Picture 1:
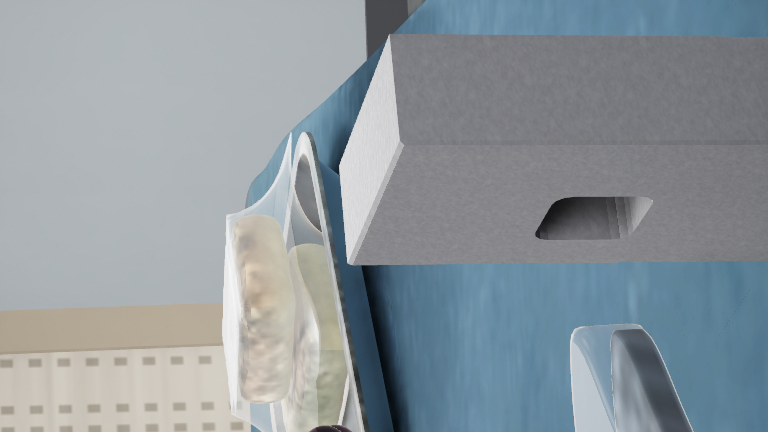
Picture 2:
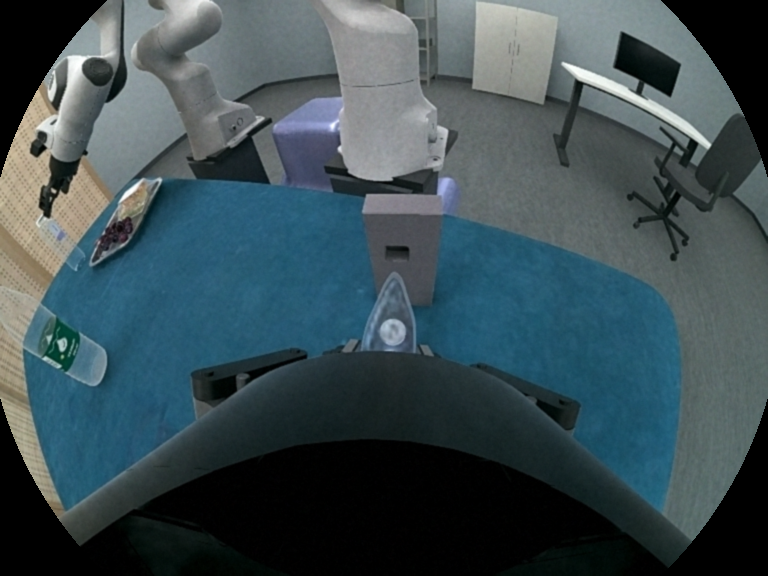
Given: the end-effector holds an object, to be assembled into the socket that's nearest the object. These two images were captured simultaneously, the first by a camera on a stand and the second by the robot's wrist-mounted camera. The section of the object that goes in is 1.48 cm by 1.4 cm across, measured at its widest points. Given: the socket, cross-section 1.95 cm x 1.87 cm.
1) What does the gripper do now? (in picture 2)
Swing the object's back end 5 deg towards the camera, pivoting on its leading end. Twist it 6 deg counterclockwise, as seen from its back end. Then push it straight in.
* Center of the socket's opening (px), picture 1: (593, 218)
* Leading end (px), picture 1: (605, 323)
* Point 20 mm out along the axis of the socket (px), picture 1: (606, 321)
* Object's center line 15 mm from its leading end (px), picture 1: (622, 403)
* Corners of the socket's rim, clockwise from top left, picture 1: (556, 196), (657, 196), (628, 239), (530, 240)
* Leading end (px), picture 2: (394, 275)
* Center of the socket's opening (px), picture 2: (396, 253)
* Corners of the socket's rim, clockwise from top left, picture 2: (383, 245), (409, 246), (409, 262), (384, 261)
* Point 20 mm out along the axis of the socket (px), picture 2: (394, 275)
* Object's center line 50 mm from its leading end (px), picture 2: (388, 342)
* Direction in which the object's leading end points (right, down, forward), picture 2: [0.09, -0.88, 0.47]
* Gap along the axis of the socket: 20.4 mm
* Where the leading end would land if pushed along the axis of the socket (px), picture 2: (396, 253)
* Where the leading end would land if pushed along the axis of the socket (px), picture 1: (591, 218)
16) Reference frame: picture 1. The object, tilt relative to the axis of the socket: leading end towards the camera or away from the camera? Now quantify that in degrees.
Towards, 1 deg
